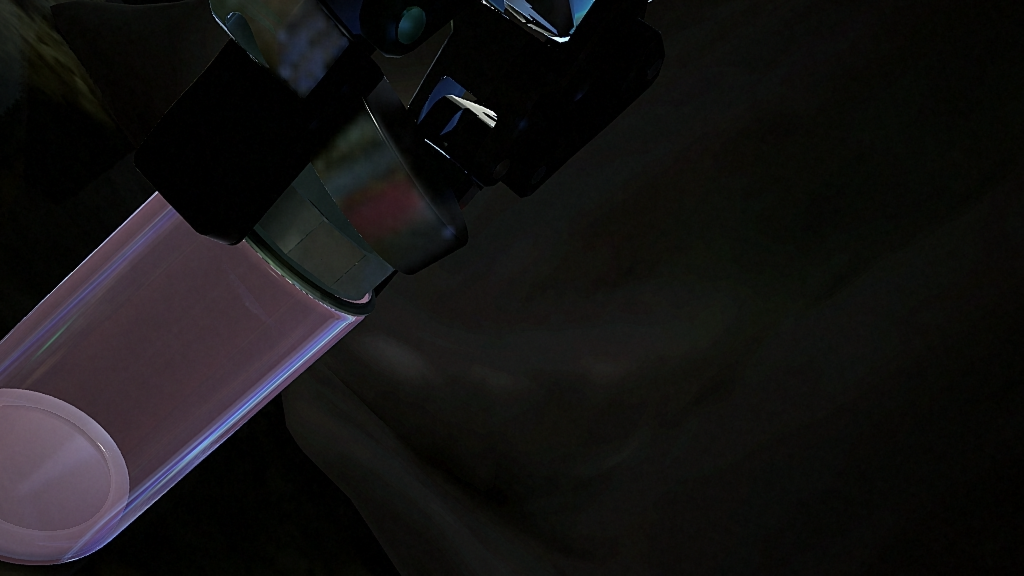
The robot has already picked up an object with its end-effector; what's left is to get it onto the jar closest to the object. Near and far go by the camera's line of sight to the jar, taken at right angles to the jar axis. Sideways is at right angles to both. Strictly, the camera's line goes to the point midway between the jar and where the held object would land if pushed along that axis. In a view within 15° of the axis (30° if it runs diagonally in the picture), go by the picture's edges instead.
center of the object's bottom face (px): (355, 176)
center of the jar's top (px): (334, 194)
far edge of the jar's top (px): (348, 181)
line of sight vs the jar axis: 77°
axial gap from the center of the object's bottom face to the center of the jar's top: 5 mm
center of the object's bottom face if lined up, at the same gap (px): (355, 175)
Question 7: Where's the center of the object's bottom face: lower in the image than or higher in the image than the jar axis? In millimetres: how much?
0 mm
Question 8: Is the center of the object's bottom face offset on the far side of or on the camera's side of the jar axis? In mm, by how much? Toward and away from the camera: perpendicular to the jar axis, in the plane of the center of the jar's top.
0 mm
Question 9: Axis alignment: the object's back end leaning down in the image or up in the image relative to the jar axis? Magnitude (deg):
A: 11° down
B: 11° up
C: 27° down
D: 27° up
A
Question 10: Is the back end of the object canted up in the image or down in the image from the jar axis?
down
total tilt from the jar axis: 12°
